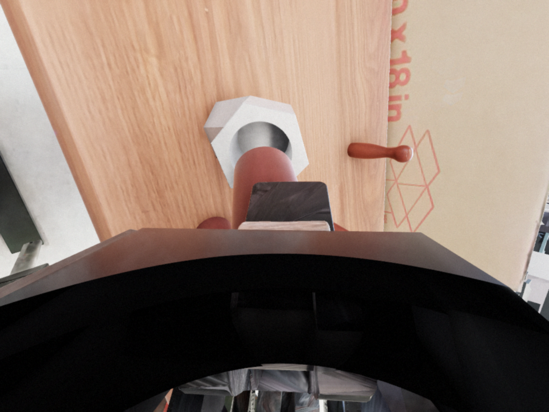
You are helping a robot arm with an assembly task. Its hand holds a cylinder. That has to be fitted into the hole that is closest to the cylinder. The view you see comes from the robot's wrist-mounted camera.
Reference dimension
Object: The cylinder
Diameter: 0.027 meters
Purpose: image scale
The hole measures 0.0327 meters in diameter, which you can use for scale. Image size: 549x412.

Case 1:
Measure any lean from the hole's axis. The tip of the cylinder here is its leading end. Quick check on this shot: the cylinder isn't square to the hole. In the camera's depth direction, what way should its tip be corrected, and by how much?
Away from the camera, 9°

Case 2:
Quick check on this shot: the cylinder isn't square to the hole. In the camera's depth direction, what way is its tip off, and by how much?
Toward the camera, 9°

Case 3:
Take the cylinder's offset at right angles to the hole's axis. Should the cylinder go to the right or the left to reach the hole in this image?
The left

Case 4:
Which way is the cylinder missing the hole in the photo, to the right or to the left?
It's missing it to the right.

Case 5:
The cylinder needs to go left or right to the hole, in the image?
Left

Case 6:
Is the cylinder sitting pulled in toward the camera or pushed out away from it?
Pushed out away from the camera, 2.9 mm.

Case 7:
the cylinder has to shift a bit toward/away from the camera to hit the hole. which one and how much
toward, 2.9 mm

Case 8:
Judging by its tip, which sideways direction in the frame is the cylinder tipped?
Left
